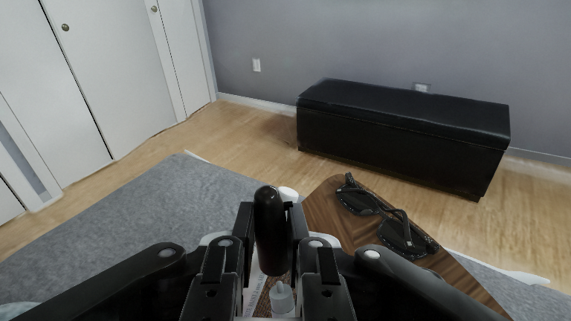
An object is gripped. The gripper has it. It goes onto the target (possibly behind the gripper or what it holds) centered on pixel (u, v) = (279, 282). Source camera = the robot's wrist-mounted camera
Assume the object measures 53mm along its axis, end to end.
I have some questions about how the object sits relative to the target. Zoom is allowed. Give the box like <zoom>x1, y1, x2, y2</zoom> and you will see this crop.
<zoom>210, 221, 310, 321</zoom>
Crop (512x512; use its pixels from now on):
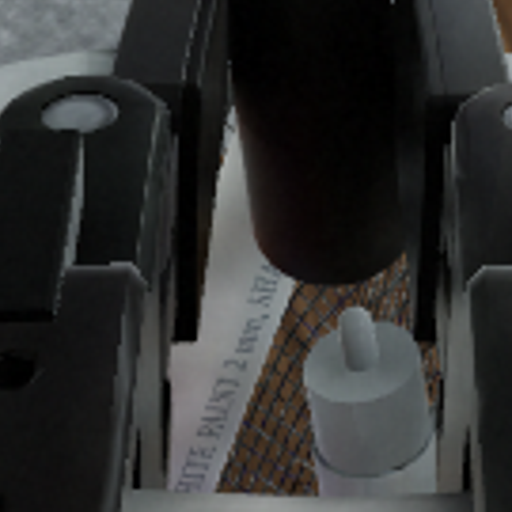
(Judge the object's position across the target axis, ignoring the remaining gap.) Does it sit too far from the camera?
No.
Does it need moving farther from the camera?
Yes.
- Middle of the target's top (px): (353, 315)
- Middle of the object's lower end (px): (336, 213)
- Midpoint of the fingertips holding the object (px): (312, 4)
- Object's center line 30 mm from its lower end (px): (311, 19)
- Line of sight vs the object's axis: 37 degrees
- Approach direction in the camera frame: [0.09, 0.82, 0.56]
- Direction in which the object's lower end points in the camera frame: [0.06, 0.83, 0.55]
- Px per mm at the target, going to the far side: 7.5
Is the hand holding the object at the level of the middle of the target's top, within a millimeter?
No
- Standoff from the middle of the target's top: 22 mm
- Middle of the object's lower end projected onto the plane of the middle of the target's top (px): (356, 331)
